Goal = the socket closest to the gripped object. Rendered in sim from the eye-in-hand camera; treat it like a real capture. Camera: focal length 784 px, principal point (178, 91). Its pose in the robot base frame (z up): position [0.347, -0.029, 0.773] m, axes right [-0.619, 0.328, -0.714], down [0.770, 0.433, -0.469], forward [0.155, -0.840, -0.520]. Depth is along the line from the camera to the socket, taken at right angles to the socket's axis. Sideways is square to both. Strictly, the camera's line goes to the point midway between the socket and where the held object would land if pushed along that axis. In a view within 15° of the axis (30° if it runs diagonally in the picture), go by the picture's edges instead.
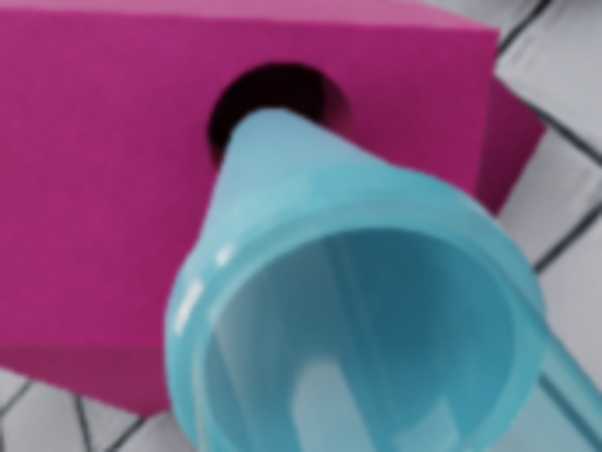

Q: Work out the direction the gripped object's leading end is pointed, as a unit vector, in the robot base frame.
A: [-0.08, -0.95, -0.29]
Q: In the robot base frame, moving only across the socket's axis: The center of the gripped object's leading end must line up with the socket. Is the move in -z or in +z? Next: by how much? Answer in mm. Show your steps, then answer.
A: Move right ≈ 2.0 mm, along [-0.93, 0.13, -0.35]
Move away from the camera ≈ 0.2 mm, along [0.37, 0.34, -0.87]
z: 2.0 × -0.35 + 0.2 × -0.87 = -0.9 mm
=> -z, 0.9 mm
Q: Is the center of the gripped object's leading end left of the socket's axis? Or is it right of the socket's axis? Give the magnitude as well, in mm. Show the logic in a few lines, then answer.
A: Leading end at (269, 144), socket at (281, 134)
Gap along the axis ≈ 1.8 mm
Pushed straight in, it lands at (267, 140)
Its miss has a component of 14.4 px left
Scale that way ≈ 7.07 px/mm
Offset = 14.4 / 7.07 = 2.0 mm
=> Left, 2.0 mm
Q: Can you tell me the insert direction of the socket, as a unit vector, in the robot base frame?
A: [0.00, -0.93, -0.36]
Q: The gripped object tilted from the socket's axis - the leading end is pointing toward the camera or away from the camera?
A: Toward
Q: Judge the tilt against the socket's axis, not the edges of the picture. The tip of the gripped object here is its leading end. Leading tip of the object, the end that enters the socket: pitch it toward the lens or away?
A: Away
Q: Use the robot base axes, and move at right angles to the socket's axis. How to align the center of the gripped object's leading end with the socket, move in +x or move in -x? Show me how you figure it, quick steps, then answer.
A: Move right ≈ 2.0 mm, along [-0.93, 0.13, -0.35]
Move away from the camera ≈ 0.2 mm, along [0.37, 0.34, -0.87]
x: 2.0 × -0.93 + 0.2 × 0.37 = -1.8 mm
=> -x
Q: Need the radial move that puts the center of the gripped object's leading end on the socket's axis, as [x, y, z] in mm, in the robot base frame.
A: [-1.8, 0.3, -0.9]
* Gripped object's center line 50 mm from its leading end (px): (373, 399)
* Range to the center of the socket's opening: 11.2 cm
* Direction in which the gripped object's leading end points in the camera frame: [-0.06, -0.34, 0.94]
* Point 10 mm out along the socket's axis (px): (294, 156)
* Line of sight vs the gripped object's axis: 26°
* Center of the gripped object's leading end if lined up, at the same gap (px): (283, 138)
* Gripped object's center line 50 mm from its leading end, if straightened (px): (373, 337)
